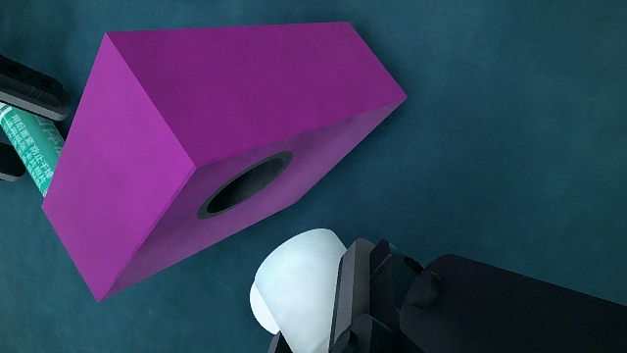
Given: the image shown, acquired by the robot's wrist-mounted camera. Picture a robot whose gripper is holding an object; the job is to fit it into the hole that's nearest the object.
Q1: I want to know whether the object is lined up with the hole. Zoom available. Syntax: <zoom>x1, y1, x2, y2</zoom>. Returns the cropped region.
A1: <zoom>30, 73, 310, 353</zoom>
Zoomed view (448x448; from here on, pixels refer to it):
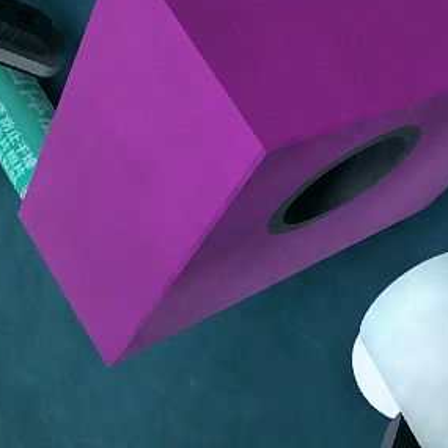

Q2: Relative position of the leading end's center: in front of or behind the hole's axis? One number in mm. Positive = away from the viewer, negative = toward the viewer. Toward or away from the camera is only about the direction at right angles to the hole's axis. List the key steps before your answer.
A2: Leading end at (427, 301), hole at (347, 181)
Gap along the axis ≈ 25.4 mm
Pushed straight in, it lands at (343, 179)
Its miss has a component of 3.8 px toward the viewer
Scale that way ≈ 1.35 px/mm
Offset = 3.8 / 1.35 = 2.8 mm
Final answer: -2.8

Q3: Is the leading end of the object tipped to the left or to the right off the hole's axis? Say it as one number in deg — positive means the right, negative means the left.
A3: 1

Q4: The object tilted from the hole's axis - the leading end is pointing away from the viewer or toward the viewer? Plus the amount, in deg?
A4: Away, 24 deg
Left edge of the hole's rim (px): (284, 223)
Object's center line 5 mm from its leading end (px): (443, 325)
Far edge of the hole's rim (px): (355, 194)
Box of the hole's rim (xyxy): [283, 136, 407, 224]
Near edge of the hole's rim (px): (336, 165)
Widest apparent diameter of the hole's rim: 149 px
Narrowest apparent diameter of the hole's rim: 34 px
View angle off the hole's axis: 77 deg
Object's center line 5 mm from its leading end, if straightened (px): (445, 326)
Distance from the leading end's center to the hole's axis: 2.8 mm
